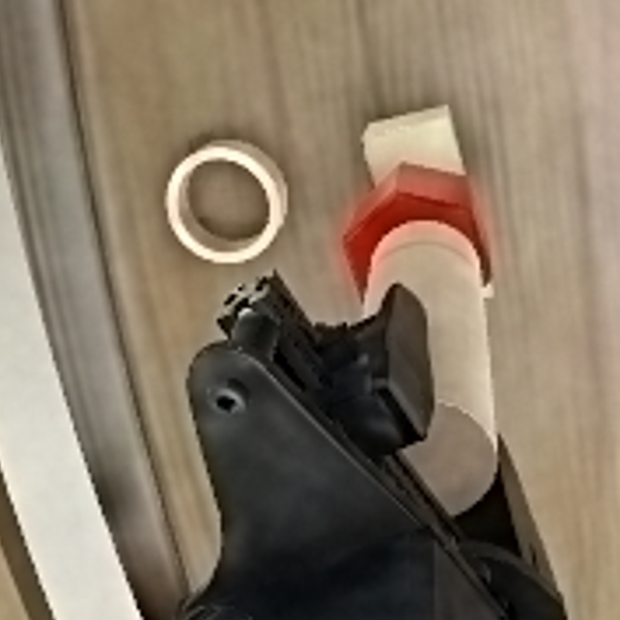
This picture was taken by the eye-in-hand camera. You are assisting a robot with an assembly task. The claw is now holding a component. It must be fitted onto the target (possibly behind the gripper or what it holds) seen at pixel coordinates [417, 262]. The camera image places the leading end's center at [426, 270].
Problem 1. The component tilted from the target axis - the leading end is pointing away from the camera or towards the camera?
Towards

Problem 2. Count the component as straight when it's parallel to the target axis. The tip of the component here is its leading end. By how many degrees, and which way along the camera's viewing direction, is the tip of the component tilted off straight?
4.5° toward the camera

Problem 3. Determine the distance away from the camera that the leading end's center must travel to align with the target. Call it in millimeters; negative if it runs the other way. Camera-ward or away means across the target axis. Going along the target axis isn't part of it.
0

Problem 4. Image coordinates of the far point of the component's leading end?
[422, 319]

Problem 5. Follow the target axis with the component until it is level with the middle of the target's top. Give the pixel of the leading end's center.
[426, 261]

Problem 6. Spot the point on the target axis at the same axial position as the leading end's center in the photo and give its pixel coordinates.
[416, 271]

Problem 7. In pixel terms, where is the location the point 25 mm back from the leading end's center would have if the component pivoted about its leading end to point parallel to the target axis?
[423, 304]

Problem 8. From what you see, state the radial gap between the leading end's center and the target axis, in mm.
3

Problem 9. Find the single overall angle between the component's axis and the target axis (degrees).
4.5
